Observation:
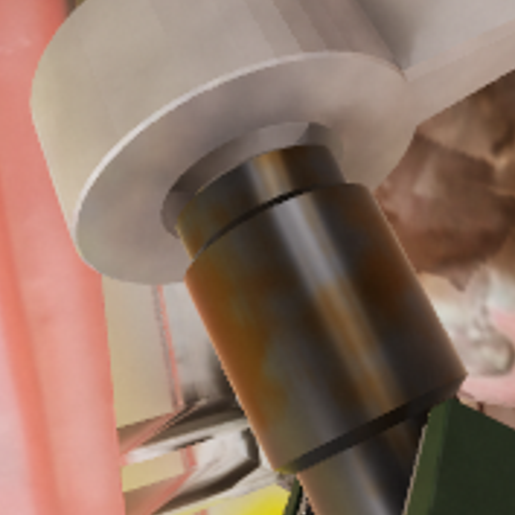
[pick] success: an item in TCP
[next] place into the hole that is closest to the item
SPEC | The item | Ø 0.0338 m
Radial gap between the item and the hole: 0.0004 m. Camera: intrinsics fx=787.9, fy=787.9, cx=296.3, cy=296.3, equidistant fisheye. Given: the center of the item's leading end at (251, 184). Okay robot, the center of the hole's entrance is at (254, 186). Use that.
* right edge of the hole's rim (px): (343, 144)
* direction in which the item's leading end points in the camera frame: [-0.44, -0.88, 0.21]
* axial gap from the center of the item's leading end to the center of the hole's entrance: 2.8 mm
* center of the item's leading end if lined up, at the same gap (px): (260, 199)
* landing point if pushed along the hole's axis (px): (244, 170)
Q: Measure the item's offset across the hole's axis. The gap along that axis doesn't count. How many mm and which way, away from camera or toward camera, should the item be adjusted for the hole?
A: 6.6 mm away from the camera.
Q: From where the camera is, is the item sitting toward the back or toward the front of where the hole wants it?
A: front
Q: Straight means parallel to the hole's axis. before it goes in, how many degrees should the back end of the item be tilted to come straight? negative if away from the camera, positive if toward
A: +7°
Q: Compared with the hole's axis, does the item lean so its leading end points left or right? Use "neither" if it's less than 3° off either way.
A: neither
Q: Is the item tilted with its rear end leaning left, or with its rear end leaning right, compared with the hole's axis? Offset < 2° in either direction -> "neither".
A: neither
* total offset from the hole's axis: 6.6 mm
